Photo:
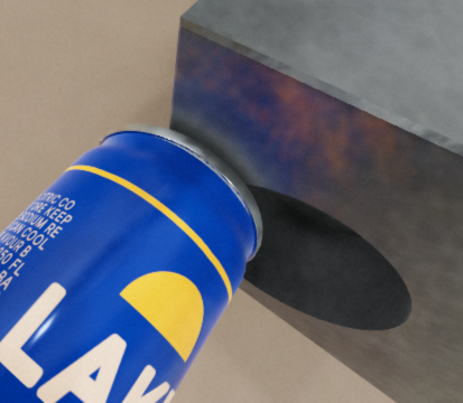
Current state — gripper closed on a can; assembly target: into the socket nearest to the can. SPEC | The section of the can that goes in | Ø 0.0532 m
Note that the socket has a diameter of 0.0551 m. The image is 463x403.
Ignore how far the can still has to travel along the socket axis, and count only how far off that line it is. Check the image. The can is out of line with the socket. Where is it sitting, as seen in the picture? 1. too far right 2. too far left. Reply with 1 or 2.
2

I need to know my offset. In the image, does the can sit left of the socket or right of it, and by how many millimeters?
Left of it, 31.8 mm

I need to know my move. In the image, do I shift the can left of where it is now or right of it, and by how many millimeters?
Right of it, 31.8 mm

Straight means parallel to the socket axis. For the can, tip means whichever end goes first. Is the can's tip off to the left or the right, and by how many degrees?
The left, 3°

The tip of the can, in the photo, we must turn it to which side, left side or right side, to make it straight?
right

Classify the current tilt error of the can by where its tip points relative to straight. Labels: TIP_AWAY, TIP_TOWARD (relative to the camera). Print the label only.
TIP_AWAY

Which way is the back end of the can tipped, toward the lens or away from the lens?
Toward the lens

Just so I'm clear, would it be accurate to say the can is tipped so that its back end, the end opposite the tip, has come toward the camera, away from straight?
Yes
